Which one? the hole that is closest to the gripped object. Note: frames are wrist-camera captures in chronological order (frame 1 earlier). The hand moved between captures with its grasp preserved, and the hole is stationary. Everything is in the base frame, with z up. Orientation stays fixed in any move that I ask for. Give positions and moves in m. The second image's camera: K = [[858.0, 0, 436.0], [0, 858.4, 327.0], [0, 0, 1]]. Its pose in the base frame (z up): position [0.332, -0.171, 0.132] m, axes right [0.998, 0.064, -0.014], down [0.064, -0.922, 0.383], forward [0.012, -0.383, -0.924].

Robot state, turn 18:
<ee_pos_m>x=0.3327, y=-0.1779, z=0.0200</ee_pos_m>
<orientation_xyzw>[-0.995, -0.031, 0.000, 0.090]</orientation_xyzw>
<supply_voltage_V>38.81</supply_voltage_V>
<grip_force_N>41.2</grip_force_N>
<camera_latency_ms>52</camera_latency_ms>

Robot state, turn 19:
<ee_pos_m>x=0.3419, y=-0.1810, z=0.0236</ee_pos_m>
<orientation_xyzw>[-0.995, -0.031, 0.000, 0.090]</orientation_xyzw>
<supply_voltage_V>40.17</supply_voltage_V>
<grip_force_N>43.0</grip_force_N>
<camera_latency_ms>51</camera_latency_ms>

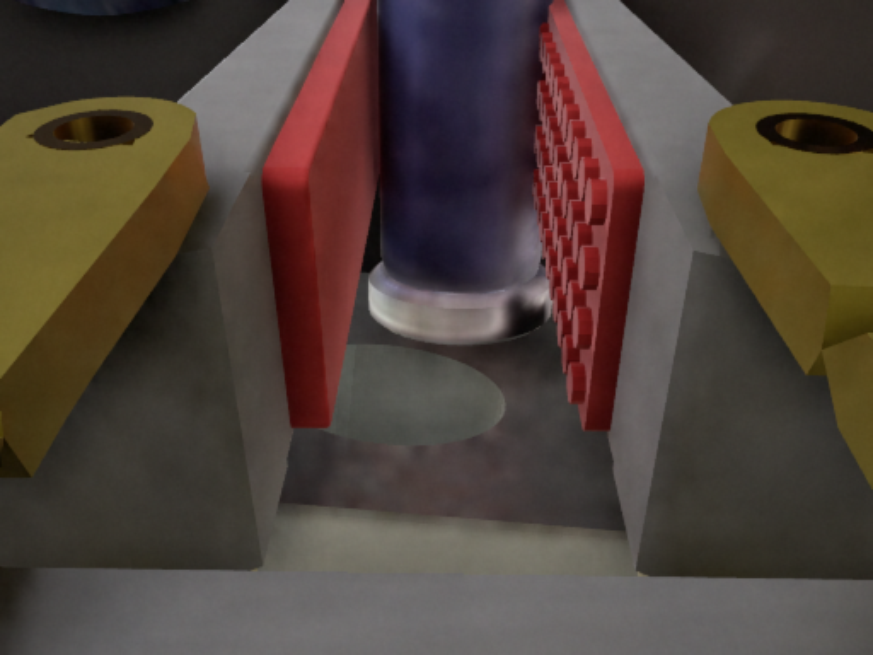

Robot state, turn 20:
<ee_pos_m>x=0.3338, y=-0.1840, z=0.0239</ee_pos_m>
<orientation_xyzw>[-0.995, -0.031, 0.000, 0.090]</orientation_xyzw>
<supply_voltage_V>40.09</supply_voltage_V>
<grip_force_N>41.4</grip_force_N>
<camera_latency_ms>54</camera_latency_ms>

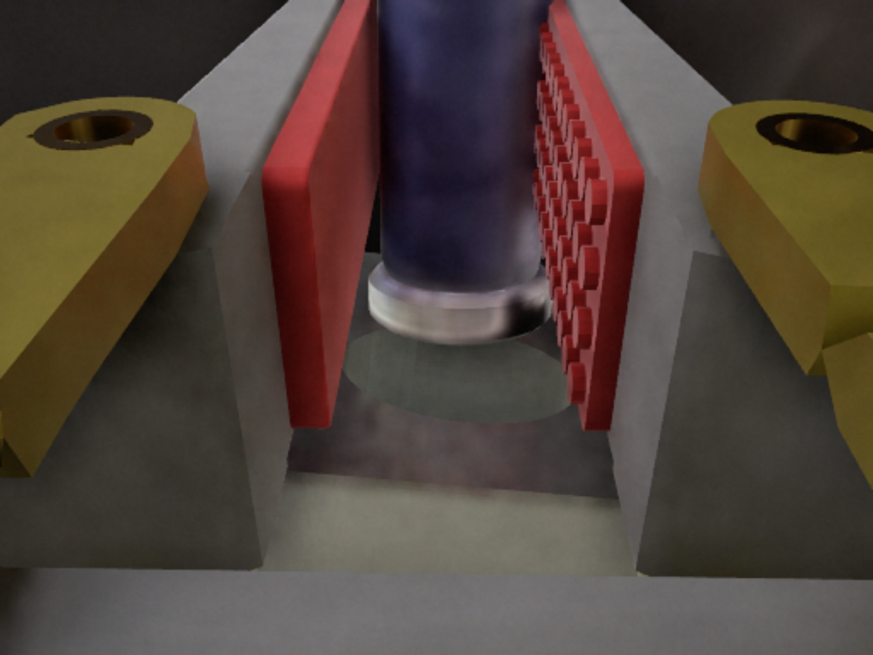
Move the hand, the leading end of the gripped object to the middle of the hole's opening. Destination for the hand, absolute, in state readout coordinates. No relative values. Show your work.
Now at x=0.3338, y=-0.1840, z=0.0239
Move by x=0.0000, y=-0.0024, z=0.0120
x: 0.3338 + 0.0000 = 0.3338
y: -0.1840 - 0.0024 = -0.1864
z: 0.0239 + 0.0120 = 0.0359
=> x=0.3338, y=-0.1864, z=0.0359
